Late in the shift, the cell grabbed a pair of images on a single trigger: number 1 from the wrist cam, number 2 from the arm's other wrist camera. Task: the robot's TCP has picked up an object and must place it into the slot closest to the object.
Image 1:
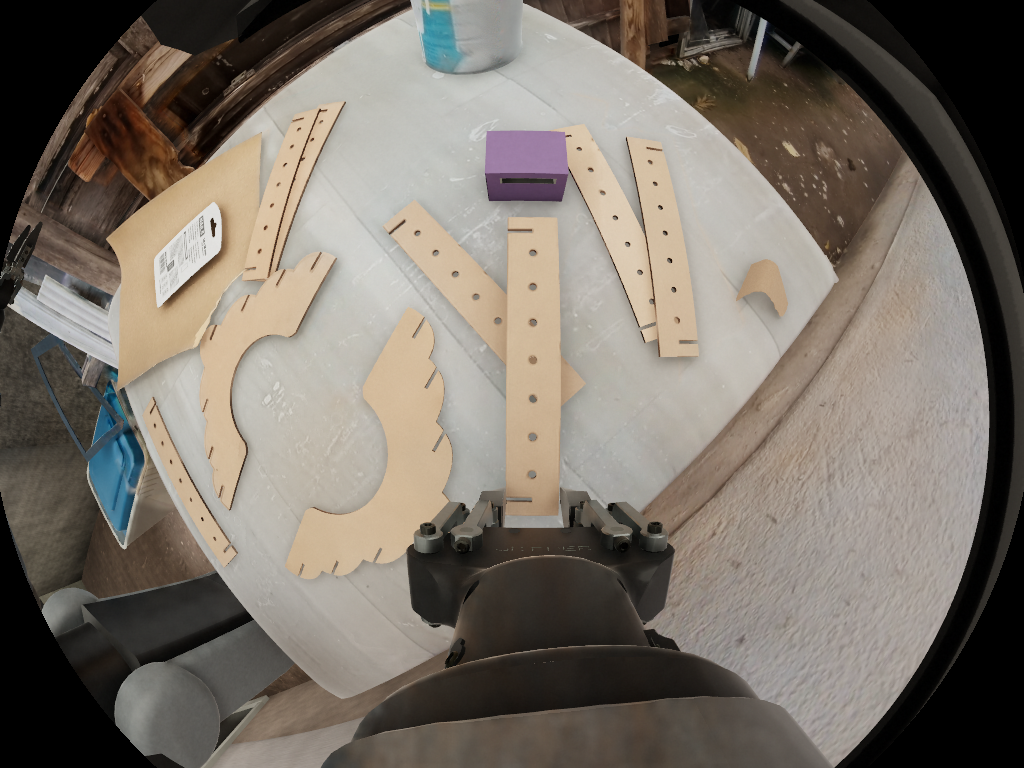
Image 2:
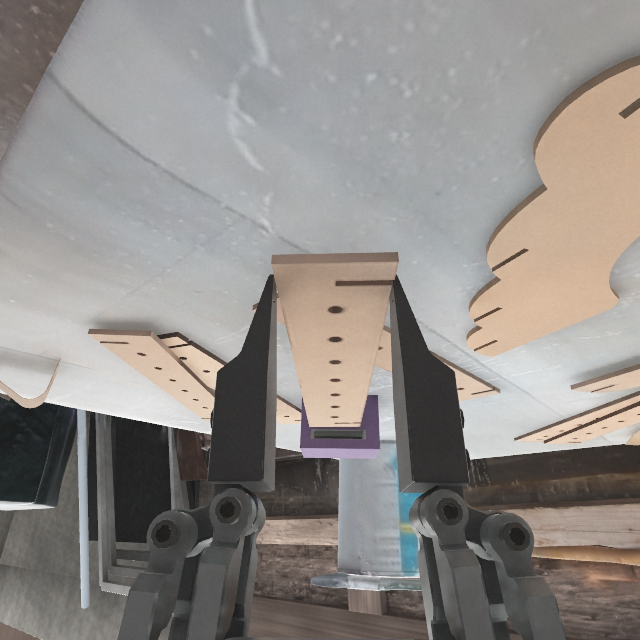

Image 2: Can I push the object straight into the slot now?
Not yet. Shift the object 2.4 mm right. Then slide it straight in.

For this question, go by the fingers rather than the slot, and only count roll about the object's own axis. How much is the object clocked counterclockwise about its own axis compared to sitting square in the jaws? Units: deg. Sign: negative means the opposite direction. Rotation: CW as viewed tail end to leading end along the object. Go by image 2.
1
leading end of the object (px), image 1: (532, 218)
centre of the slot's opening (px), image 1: (528, 180)
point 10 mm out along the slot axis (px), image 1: (528, 191)
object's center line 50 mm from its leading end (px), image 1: (533, 285)
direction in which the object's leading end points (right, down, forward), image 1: [0.01, -1.00, 0.04]
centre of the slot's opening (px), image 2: (338, 434)
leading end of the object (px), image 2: (334, 424)
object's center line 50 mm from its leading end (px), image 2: (334, 404)
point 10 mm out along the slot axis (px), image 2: (338, 431)
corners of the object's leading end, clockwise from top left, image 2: (309, 422), (359, 422), (360, 426), (309, 427)
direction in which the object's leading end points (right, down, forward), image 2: [0.03, 0.44, 0.90]
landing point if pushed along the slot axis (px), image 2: (335, 434)
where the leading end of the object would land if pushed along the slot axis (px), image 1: (531, 180)
